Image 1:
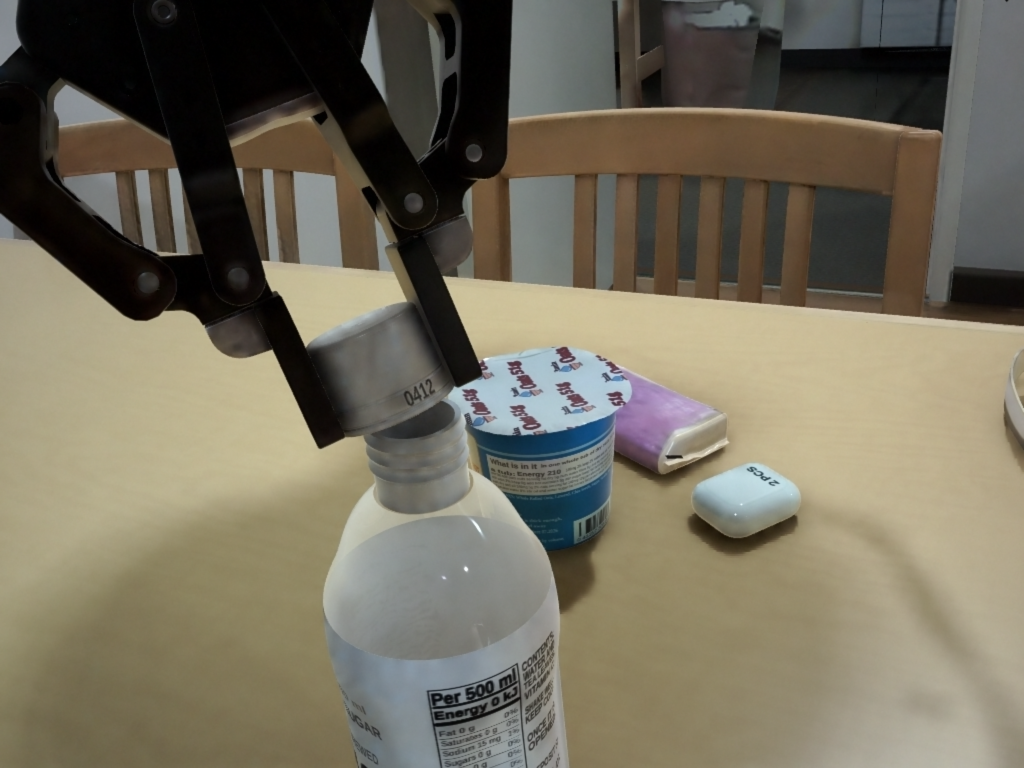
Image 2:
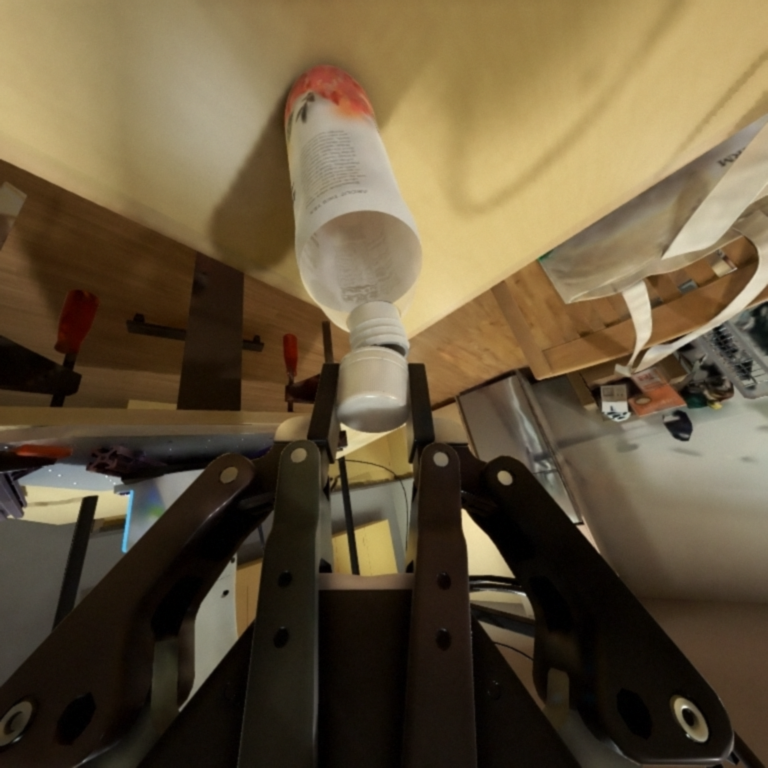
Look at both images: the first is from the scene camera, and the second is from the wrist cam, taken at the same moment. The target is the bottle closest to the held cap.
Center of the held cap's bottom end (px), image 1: x=396, y=408
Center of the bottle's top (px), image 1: x=413, y=417
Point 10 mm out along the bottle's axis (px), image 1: x=407, y=383
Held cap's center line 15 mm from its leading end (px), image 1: x=372, y=354
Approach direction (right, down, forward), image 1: [0.09, 0.89, 0.45]
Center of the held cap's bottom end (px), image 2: x=374, y=372
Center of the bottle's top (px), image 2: x=382, y=357
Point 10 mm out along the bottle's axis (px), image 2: x=386, y=376
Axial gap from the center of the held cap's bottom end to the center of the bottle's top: 5 mm
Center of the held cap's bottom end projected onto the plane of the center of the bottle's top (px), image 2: x=372, y=361
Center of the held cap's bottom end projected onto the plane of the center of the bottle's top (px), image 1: x=399, y=426

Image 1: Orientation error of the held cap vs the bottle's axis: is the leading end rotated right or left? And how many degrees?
14 degrees right

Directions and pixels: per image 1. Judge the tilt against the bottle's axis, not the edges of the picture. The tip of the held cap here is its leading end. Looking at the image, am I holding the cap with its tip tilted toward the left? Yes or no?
No

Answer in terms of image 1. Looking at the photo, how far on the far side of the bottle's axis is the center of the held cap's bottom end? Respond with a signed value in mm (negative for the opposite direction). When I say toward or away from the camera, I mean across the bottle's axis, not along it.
-4

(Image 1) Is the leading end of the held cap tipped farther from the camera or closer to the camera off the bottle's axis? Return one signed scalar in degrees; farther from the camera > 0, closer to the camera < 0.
-13

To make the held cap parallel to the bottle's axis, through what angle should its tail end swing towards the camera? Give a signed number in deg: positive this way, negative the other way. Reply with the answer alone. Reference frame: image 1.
13
